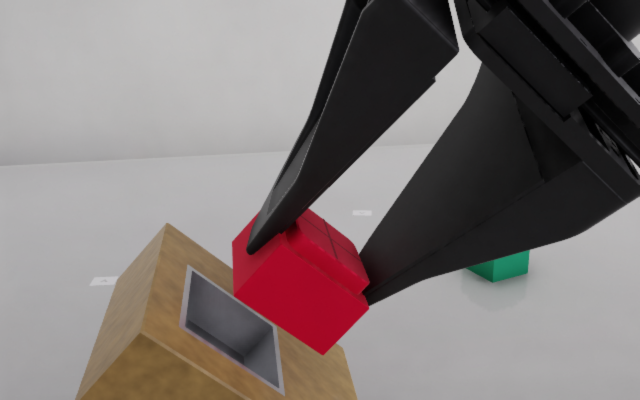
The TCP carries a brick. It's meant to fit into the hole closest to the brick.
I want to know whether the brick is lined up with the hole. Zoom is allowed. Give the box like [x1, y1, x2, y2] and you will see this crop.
[70, 170, 300, 400]
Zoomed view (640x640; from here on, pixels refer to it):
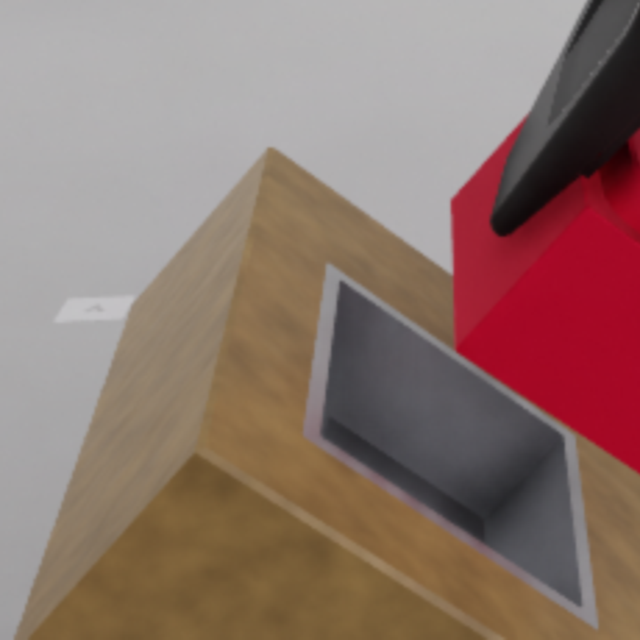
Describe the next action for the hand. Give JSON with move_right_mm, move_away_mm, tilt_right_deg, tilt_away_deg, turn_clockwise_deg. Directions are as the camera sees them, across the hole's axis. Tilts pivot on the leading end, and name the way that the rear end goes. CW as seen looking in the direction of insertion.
{"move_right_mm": -2.9, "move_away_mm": -1.3, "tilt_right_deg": 0, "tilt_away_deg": 1, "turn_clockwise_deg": 2}
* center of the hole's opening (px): (455, 435)
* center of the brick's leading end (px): (570, 351)
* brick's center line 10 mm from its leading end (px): (633, 284)
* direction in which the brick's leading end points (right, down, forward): [-0.66, 0.72, 0.21]
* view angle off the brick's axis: 69°
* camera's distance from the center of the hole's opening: 19.5 cm
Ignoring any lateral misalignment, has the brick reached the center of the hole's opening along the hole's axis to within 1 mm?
no
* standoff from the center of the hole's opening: 15.1 mm
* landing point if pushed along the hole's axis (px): (478, 450)
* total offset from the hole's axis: 3.1 mm
